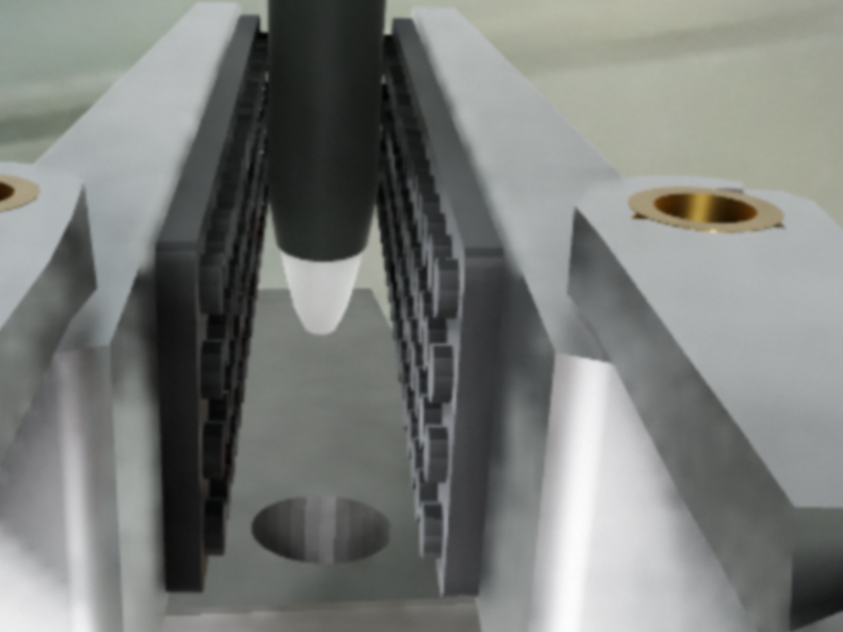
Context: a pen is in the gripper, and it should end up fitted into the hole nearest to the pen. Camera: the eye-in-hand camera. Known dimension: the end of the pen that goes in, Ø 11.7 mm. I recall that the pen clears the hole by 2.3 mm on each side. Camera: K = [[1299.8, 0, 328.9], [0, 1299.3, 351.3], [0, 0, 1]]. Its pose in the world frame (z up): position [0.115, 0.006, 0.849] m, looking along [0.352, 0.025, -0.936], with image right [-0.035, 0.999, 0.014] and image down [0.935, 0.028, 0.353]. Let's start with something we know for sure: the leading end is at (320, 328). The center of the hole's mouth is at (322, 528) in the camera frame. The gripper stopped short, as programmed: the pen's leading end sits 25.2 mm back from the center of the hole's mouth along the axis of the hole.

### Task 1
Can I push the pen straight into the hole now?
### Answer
Not yet. Swing the pen's tail end 9° further from the camera, pivoting on its leading end. Shift the pen 2 mm further from the camera. Then guide it straight in.

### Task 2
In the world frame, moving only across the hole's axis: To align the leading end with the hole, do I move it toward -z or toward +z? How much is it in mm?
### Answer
-z, 2 mm

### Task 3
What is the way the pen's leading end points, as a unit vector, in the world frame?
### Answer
[0.99, 0.02, -0.15]

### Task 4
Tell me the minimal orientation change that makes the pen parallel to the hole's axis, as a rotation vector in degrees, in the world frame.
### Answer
[0, -9, -1]

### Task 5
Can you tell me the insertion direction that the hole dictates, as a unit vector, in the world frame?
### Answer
[1.00, 0.00, 0.00]
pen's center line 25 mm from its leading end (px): (324, 104)
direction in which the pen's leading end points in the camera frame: [-0.02, 0.87, 0.49]
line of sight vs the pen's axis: 62°
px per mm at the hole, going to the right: 8.6
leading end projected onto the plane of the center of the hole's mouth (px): (312, 535)
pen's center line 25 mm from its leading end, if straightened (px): (328, 95)
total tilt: 9°
